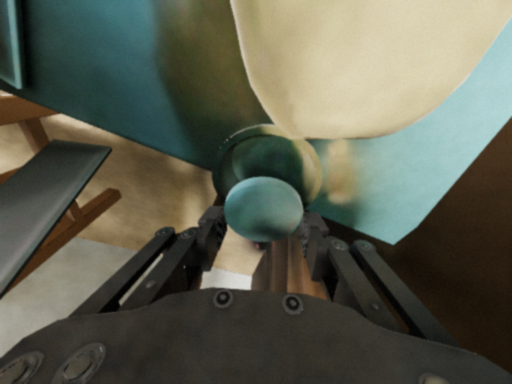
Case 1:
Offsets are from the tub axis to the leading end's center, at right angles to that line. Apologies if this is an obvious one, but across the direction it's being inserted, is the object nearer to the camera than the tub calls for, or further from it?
further
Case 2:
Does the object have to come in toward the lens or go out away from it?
in
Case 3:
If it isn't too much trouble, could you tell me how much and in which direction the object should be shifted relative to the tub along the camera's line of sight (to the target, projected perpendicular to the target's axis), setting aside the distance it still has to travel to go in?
5 mm toward the camera
